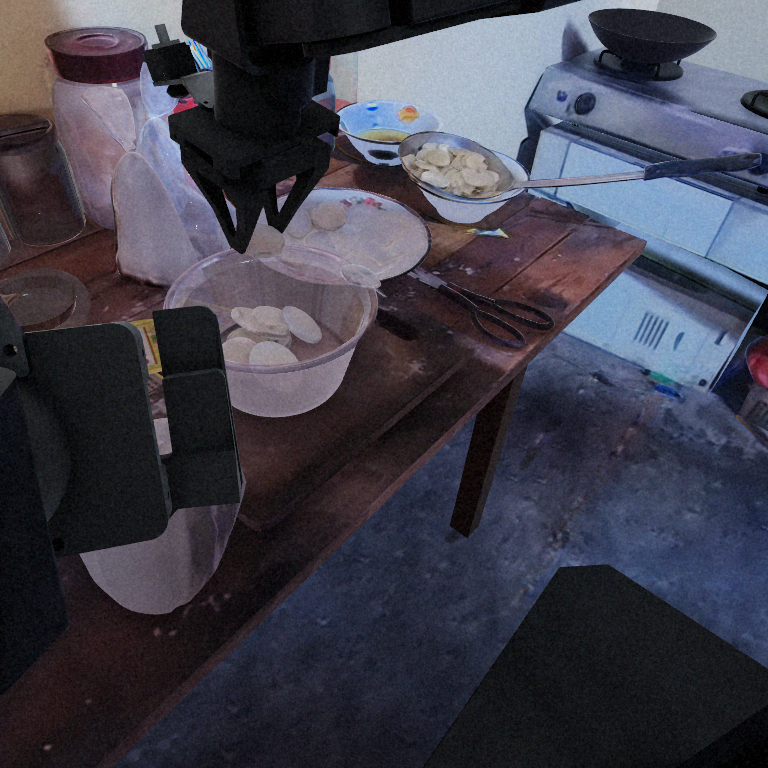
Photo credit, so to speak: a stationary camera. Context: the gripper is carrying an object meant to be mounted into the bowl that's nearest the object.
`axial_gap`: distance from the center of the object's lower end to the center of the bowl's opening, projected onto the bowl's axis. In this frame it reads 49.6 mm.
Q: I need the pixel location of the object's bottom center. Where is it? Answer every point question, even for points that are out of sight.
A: (258, 242)

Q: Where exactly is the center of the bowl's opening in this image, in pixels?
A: (272, 297)

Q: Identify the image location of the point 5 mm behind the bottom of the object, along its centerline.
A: (259, 237)

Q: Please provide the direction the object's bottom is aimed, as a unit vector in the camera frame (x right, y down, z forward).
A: [-0.23, 0.62, 0.75]

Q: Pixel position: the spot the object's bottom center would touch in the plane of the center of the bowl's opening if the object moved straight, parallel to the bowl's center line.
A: (263, 293)

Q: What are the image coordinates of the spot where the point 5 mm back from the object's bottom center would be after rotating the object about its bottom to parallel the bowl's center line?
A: (258, 237)

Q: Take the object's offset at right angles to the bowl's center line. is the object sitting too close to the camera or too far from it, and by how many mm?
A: too far from the camera, 7.3 mm

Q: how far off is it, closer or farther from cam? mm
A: farther, 7.3 mm

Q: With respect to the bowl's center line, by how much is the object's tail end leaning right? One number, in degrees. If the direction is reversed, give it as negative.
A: 8.3

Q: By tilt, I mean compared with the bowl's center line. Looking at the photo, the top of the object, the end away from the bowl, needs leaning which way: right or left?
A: left

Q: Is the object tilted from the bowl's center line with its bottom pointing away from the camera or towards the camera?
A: away

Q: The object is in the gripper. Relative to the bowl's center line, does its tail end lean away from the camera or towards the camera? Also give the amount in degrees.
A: towards, 7.9°

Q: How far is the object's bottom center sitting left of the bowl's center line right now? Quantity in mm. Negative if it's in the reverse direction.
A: 7.3

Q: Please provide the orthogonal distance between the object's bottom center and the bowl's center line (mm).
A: 10.4 mm
